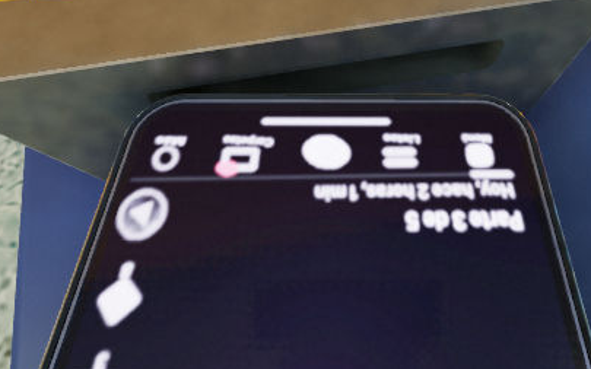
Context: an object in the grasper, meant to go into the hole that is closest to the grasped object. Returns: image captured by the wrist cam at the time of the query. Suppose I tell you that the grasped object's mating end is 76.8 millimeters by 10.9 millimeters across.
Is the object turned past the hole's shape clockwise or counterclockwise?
clockwise

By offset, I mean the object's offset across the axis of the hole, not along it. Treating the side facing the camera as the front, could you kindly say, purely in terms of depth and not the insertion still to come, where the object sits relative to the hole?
In front of it

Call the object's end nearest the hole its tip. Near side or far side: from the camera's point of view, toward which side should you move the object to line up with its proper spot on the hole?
Far side

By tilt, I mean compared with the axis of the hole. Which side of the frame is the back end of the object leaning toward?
Left
